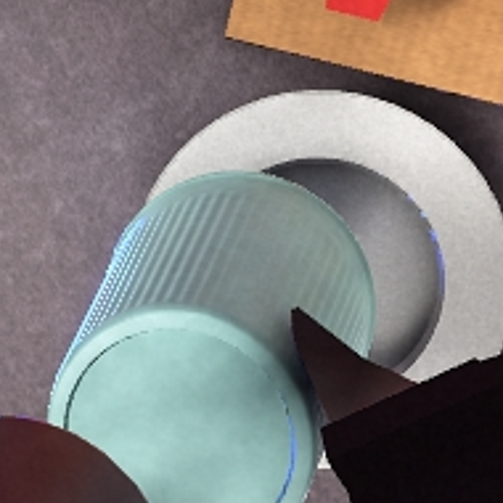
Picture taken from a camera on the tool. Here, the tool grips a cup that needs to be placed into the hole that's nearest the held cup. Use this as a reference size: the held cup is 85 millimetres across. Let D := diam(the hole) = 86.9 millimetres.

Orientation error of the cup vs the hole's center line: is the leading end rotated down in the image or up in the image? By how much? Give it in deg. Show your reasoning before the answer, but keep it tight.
Leading end at (238, 304)
50 mm back along its center line: (216, 353)
If it were straight, that would be at (223, 340)
The difference has a component of 13.6 px down in the image
At about 3.79 px/mm, that's 13.6 / 3.79 = 3.6 mm
Its rear end leans asin(3.6 / 50) = 4° that way, so its leading end points up in the image
Answer: up, 4°

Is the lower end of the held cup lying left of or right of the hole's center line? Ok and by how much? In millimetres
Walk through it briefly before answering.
Leading end at (238, 304), hole at (317, 282)
Gap along the axis ≈ 33.5 mm
Pushed straight in, it lands at (245, 286)
Its miss has a component of 71.3 px left
Scale that way ≈ 2.86 px/mm
Offset = 71.3 / 2.86 = 24.9 mm
Answer: left, 24.9 mm

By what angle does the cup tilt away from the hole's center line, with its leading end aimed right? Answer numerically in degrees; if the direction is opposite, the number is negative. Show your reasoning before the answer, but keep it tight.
Leading end at (238, 304)
50 mm back along its center line: (216, 353)
If it were straight, that would be at (223, 340)
The difference has a component of 7.0 px left
At about 3.83 px/mm, that's 7.0 / 3.83 = 1.8 mm
Its rear end leans asin(1.8 / 50) = 2° that way, so its leading end points right
Answer: +2
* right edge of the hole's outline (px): (444, 284)
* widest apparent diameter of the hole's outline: 252 px
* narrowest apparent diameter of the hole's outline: 245 px
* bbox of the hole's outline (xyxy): [193, 157, 444, 404]
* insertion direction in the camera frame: [0.13, -0.06, 0.99]
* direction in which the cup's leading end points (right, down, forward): [0.16, -0.13, 0.98]
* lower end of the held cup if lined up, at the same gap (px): (318, 299)
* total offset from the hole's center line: 25.0 mm
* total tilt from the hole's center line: 5°
